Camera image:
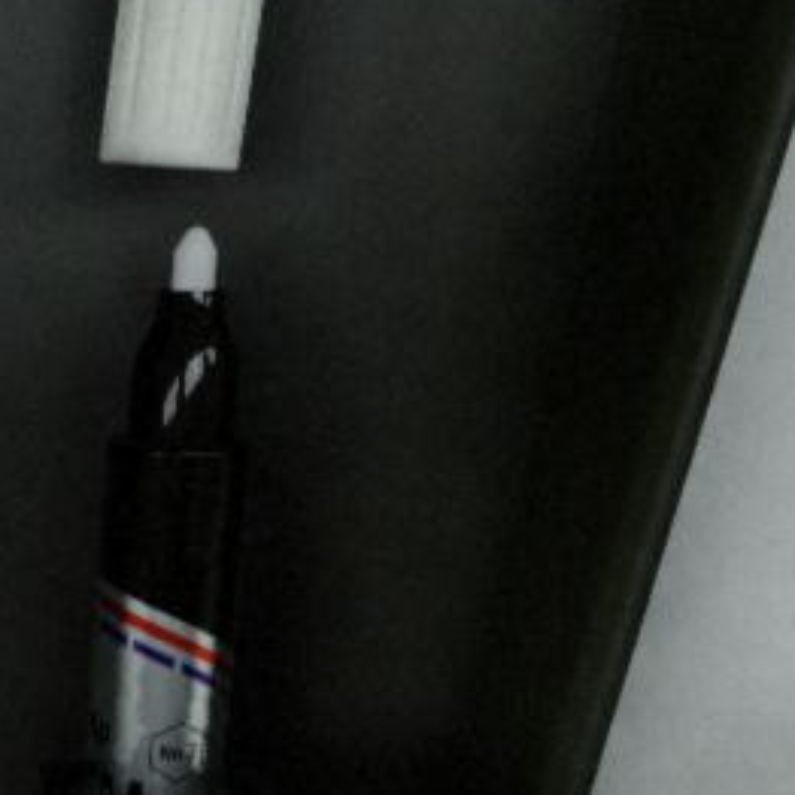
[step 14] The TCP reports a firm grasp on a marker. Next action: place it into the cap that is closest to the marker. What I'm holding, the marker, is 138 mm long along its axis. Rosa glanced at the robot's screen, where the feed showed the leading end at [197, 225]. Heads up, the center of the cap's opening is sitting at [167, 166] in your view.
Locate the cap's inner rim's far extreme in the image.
[168, 165]
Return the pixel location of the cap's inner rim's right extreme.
[227, 170]
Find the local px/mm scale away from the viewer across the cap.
0.2
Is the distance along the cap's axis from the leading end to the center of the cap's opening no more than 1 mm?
No
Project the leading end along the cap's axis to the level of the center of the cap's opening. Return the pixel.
[206, 169]
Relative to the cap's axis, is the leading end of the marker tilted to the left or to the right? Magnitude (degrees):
Left, 4 degrees
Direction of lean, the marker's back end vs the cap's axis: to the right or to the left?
Right
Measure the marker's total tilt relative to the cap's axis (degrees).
4 degrees
